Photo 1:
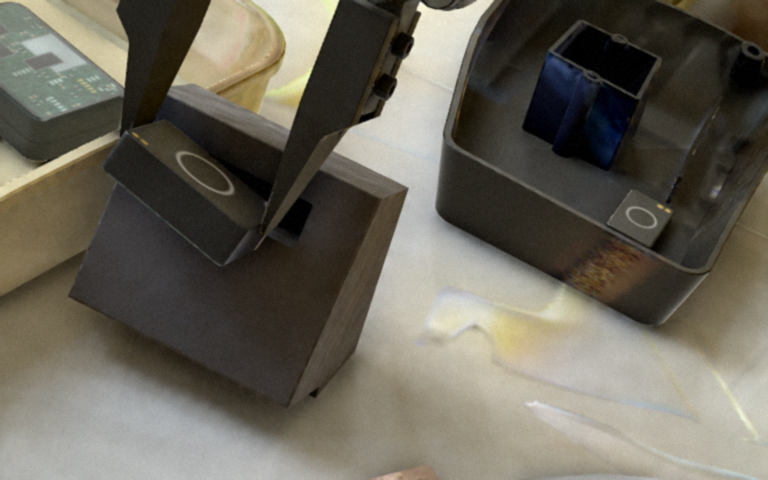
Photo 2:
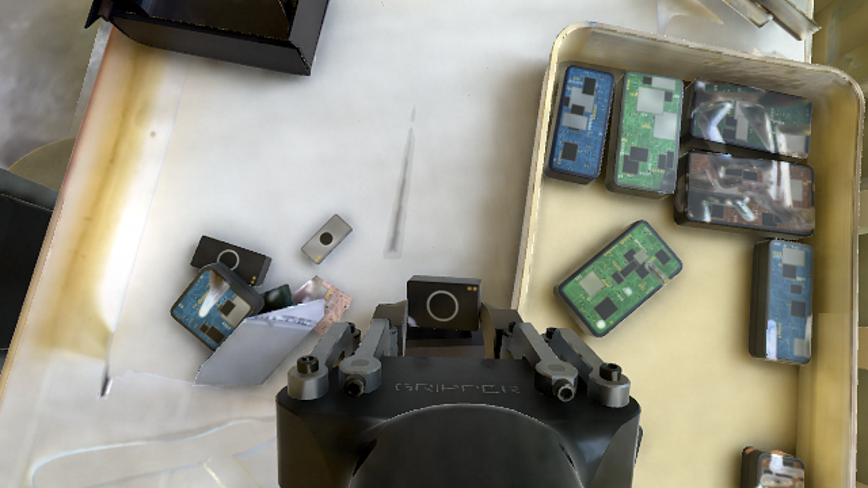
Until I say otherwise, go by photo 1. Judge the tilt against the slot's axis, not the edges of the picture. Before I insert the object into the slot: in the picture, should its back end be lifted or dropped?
Lifted
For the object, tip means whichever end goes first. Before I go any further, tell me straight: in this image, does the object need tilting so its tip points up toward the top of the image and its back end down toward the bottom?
No
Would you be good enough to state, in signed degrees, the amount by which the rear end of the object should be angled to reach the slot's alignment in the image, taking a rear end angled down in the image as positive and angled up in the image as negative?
-2°
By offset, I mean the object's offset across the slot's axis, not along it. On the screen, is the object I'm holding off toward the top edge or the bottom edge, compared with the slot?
top
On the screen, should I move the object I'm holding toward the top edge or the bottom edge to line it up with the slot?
bottom
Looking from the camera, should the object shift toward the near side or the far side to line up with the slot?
Near side
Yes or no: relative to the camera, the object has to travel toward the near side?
Yes
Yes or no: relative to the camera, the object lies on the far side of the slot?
Yes
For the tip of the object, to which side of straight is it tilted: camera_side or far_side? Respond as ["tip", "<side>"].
["tip", "camera_side"]
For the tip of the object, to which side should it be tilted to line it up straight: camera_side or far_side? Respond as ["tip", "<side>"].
["tip", "far_side"]
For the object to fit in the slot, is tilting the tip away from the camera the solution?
Yes
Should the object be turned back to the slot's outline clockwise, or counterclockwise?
counterclockwise
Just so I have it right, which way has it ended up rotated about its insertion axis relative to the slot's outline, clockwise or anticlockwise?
Clockwise
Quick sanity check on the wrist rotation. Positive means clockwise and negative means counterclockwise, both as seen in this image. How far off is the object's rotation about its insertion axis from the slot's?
13°
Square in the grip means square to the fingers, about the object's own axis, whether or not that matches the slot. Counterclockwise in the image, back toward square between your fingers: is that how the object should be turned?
Yes
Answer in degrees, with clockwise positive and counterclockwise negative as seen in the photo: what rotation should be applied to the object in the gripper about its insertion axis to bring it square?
-13°
